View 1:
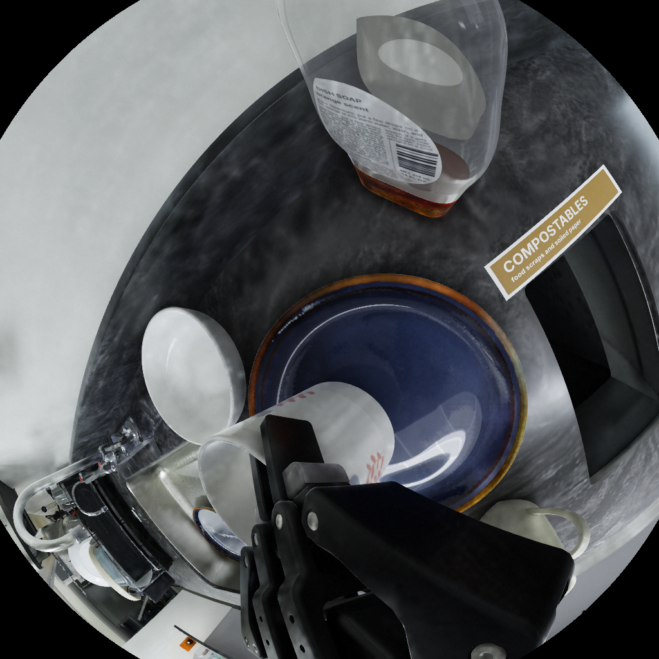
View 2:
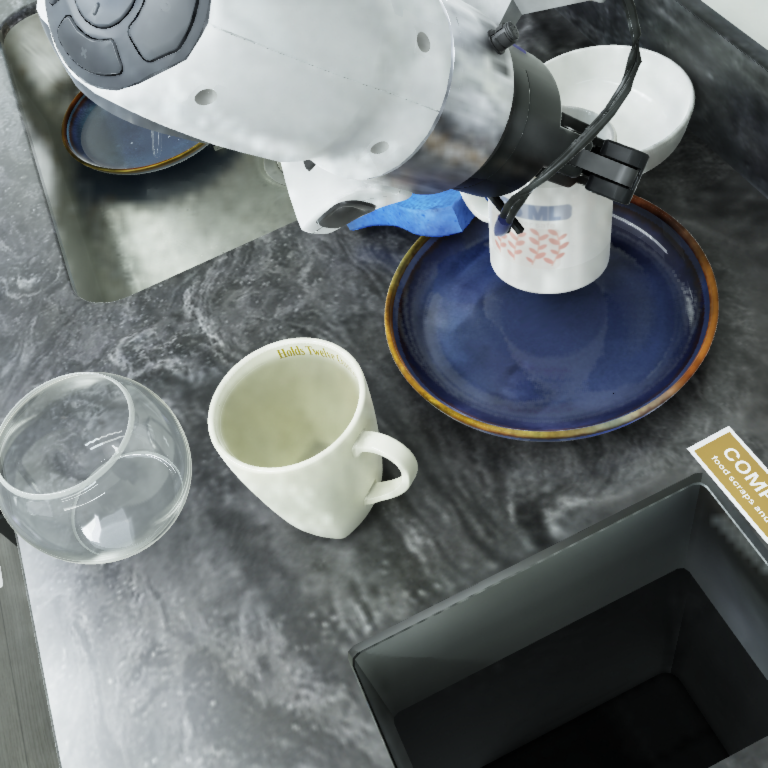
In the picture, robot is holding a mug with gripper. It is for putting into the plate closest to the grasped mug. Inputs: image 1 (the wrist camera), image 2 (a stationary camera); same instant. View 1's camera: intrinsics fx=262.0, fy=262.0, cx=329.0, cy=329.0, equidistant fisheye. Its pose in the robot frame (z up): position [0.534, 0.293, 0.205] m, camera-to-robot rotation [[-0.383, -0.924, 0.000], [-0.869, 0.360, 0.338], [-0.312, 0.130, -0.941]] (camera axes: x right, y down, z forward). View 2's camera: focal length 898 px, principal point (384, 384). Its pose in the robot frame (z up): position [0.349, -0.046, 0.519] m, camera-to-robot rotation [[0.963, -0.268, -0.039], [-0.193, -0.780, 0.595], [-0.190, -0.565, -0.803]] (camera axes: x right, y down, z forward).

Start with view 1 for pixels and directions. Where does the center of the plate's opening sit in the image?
(379, 430)
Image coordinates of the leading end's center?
(341, 433)
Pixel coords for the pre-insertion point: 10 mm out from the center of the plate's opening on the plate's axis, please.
(377, 436)
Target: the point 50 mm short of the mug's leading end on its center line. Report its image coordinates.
(302, 468)
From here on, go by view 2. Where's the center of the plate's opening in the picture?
(545, 298)
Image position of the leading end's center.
(549, 257)
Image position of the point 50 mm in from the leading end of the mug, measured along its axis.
(549, 197)
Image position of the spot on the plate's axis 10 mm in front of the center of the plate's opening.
(545, 289)
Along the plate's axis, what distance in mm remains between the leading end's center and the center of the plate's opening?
12.2 mm
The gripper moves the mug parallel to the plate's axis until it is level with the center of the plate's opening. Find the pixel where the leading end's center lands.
(549, 269)
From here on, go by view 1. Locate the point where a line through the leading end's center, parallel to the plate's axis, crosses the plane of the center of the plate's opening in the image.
(345, 426)
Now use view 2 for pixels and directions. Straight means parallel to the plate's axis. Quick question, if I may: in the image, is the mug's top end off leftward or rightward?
It is off 3° rightward.
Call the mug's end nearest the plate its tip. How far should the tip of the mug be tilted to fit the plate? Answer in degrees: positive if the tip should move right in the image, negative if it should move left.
+3°
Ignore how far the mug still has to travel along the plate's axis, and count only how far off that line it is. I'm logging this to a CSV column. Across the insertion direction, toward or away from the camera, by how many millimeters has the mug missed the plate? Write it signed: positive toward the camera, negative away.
-26.4
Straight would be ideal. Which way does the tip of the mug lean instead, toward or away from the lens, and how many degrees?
Toward the lens, 10°
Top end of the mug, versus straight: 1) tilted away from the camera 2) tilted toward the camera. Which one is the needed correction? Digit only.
2
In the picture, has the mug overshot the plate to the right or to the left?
It has overshot to the right.
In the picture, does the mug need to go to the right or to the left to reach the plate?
It needs to go to the left.
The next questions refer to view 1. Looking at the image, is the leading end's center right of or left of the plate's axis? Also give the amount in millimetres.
Left, 25.4 mm
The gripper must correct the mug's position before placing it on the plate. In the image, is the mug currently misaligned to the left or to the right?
To the left
